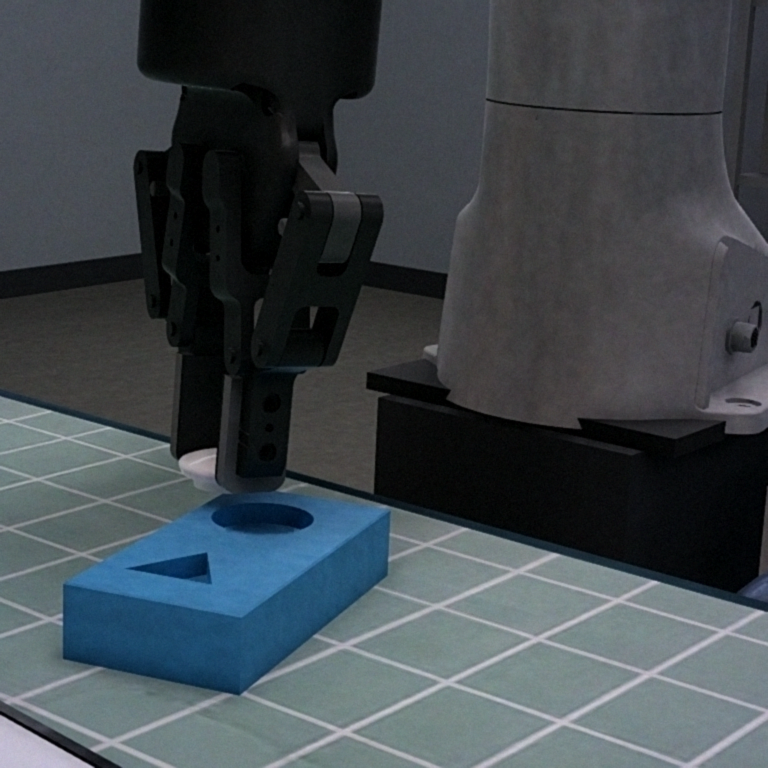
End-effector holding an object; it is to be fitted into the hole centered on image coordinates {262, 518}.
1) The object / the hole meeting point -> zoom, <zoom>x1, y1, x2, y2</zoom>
<zoom>50, 320, 390, 660</zoom>
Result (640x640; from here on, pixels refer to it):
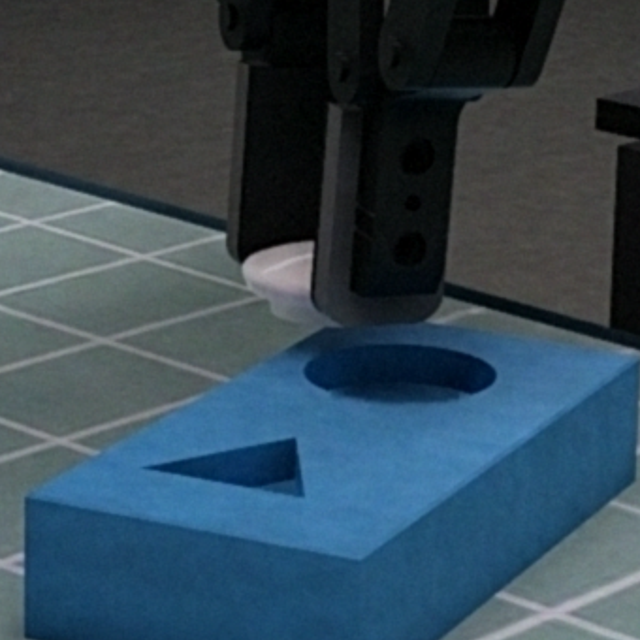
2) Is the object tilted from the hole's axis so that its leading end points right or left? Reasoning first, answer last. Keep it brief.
Leading end at x=325, y=311
10 mm back along its center line: x=329, y=256
If it were straight, that would be at x=326, y=256
The difference has a component of 2.4 px right
At about 5.76 px/mm, that's 2.4 / 5.76 = 0.4 mm
Its tail end leans asin(0.4 / 10) = 2° that way, so its leading end points left
Answer: left
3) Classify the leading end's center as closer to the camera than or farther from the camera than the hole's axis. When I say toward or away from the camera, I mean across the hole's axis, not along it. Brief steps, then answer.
Leading end at x=325, y=311, hole at x=400, y=372
Gap along the axis ≈ 5.4 mm
Pushed straight in, it lands at x=324, y=341
Its miss has a component of 29.8 px farther from the camera
Scale that way ≈ 1.73 px/mm
Offset = 29.8 / 1.73 = 17.2 mm
Answer: farther
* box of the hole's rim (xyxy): [303, 344, 496, 402]
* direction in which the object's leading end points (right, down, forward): [-0.08, 0.98, 0.20]
